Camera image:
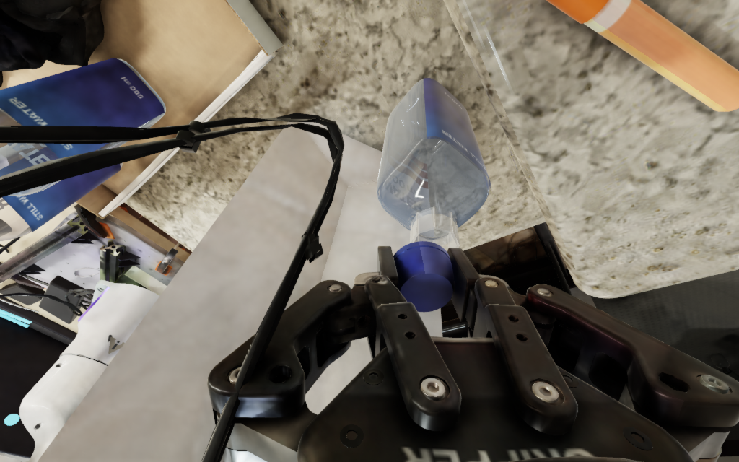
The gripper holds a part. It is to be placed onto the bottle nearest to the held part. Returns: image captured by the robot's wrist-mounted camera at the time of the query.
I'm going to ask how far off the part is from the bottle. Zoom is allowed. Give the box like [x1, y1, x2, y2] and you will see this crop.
[370, 210, 490, 330]
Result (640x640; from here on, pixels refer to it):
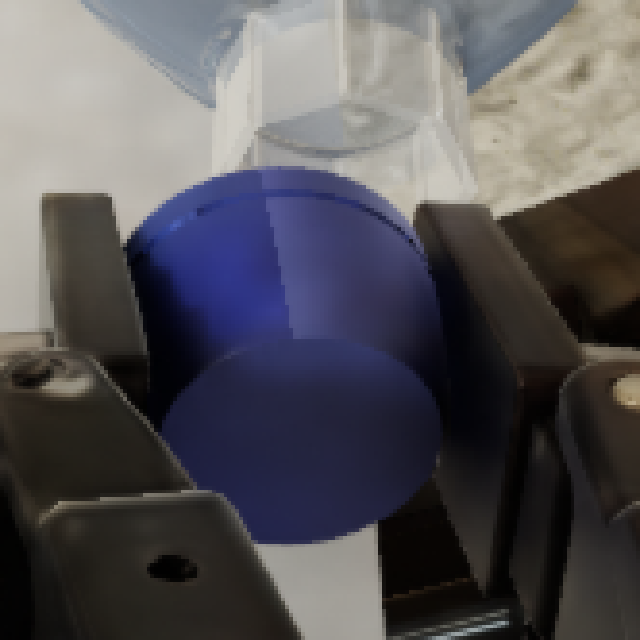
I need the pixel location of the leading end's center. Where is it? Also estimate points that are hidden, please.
(265, 291)
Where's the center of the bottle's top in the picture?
(344, 189)
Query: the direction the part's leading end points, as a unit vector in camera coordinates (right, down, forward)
[0.00, -0.55, 0.84]
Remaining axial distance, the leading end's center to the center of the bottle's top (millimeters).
9 mm
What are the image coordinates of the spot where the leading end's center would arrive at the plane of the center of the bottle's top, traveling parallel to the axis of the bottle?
(266, 223)
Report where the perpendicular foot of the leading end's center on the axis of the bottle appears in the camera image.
(347, 257)
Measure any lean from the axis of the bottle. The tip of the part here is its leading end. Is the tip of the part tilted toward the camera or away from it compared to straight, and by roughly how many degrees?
Away from the camera, 7.9°
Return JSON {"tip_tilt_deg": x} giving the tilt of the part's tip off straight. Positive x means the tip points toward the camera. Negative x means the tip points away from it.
{"tip_tilt_deg": -7.9}
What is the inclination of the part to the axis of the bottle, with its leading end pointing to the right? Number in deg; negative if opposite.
-8.2
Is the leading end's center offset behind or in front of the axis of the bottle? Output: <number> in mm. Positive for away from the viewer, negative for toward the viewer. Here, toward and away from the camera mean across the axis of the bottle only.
5
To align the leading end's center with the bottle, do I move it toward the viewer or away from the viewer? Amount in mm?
5 mm toward
